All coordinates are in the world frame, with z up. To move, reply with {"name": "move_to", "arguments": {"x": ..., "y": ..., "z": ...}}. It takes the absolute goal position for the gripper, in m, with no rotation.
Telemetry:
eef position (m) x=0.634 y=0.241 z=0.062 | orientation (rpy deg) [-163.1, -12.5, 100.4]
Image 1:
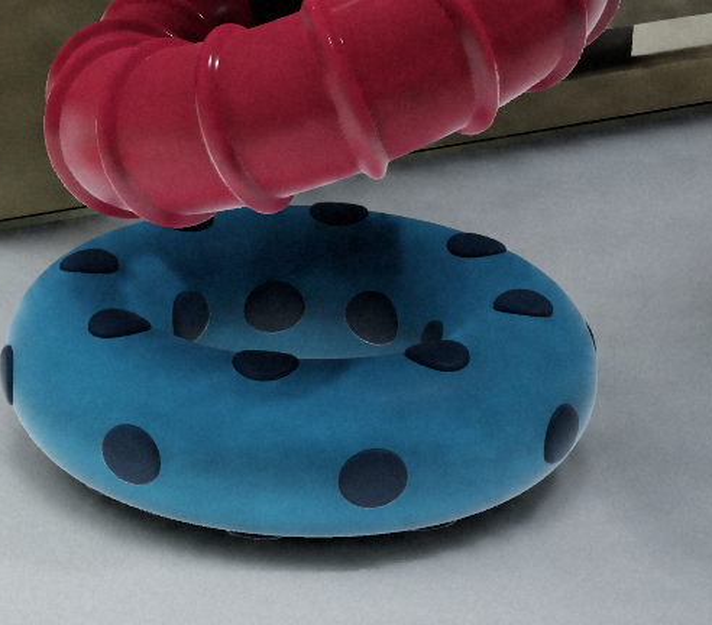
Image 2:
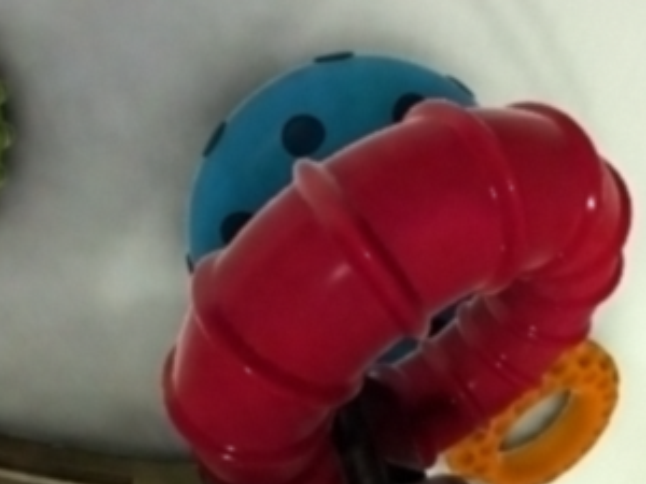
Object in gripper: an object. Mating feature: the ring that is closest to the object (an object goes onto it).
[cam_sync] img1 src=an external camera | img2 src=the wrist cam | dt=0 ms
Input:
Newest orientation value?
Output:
[-163.1, -12.5, 100.4]
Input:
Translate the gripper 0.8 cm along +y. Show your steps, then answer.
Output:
Now at x=0.634 y=0.241 z=0.062
Move by x=0.000 y=0.008 z=0.000
x: 0.634 + 0.000 = 0.634
y: 0.241 + 0.008 = 0.249
z: 0.062 + 0.000 = 0.062
Answer: {"name": "move_to", "arguments": {"x": 0.634, "y": 0.249, "z": 0.062}}
